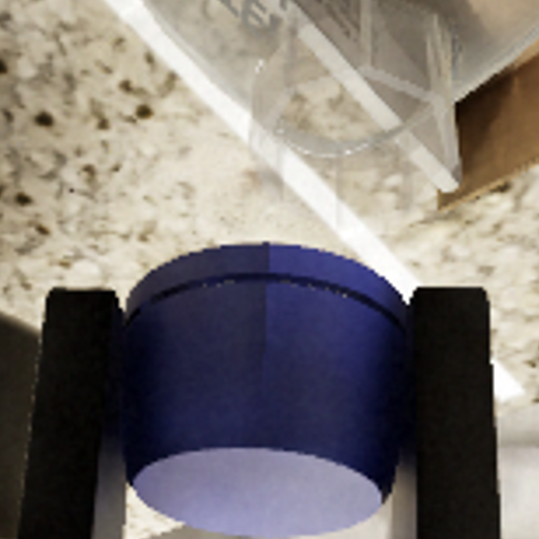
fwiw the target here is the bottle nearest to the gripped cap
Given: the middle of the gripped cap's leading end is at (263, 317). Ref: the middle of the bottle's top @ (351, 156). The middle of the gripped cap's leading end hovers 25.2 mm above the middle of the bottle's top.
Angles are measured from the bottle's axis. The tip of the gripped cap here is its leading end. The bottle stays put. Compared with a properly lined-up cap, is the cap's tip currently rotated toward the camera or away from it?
The tip is rotated 10° toward the camera.
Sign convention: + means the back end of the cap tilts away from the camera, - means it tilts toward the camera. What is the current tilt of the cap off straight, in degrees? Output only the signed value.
+10
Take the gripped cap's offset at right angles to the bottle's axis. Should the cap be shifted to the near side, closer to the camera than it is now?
Yes
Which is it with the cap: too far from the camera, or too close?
Too far from the camera, 2.3 mm.
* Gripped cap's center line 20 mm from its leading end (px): (255, 483)
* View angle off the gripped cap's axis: 59°
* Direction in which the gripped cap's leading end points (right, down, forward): [0.10, -0.88, 0.47]
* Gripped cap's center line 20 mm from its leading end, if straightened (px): (252, 468)
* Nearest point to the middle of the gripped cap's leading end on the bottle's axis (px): (352, 305)
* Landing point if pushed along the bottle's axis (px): (274, 170)
